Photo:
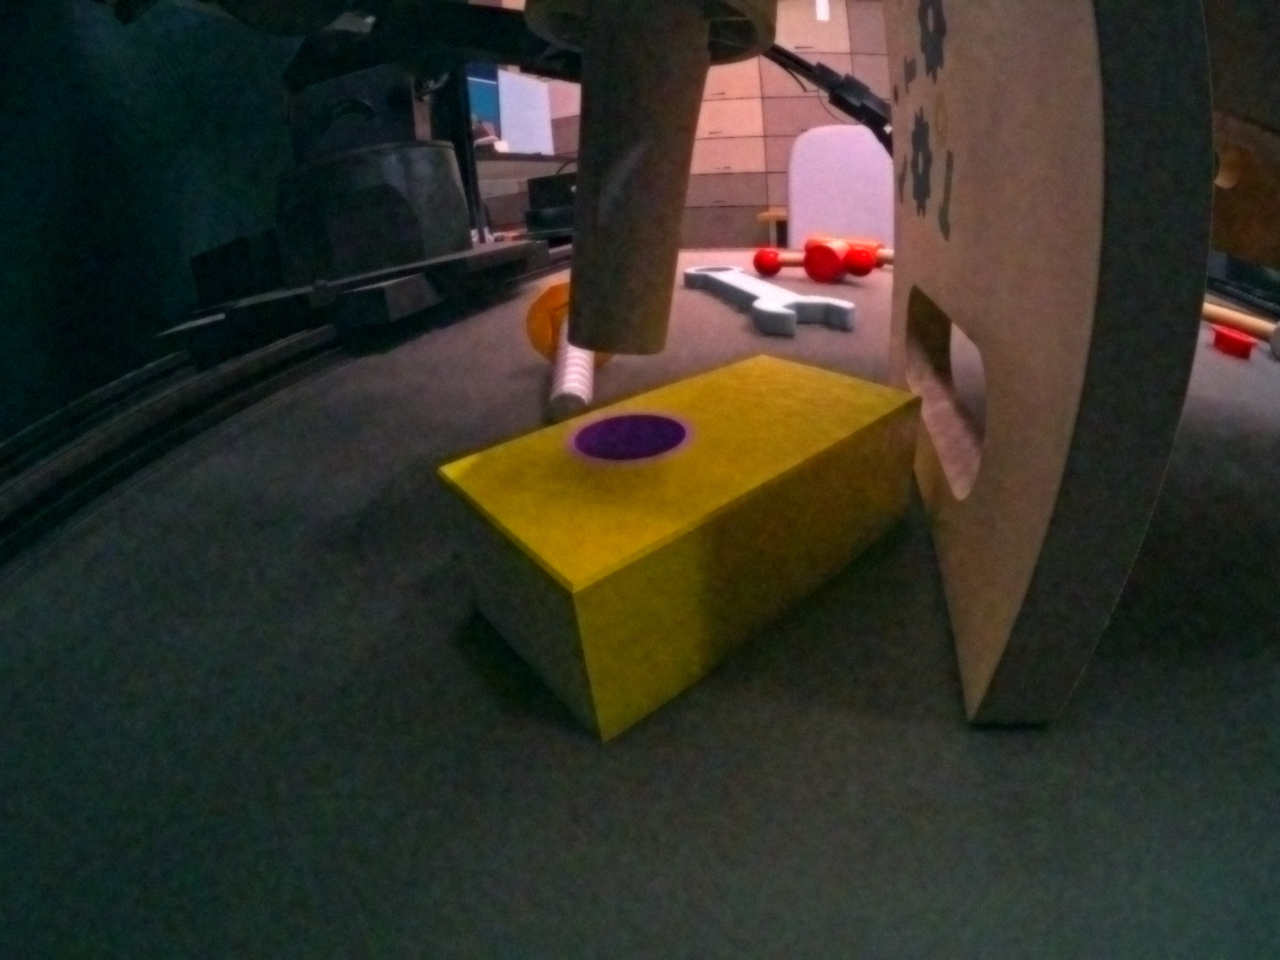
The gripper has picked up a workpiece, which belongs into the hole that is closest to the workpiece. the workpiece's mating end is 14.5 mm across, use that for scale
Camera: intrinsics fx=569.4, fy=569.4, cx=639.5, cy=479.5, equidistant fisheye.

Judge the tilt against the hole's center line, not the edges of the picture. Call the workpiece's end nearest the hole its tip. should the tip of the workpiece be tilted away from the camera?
yes
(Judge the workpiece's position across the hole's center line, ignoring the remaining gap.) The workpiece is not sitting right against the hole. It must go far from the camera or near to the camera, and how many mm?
Near to the camera, by 3 mm.
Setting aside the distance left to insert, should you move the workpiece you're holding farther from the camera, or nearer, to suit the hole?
Nearer
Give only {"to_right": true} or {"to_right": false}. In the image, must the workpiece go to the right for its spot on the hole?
{"to_right": true}
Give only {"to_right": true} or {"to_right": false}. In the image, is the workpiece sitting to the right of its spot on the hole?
{"to_right": false}
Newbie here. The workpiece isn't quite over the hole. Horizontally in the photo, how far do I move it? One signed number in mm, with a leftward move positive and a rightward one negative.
-1 mm
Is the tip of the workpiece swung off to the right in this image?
No.
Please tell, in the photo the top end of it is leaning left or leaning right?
right
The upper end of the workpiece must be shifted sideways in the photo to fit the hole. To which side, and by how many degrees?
Left, 10°
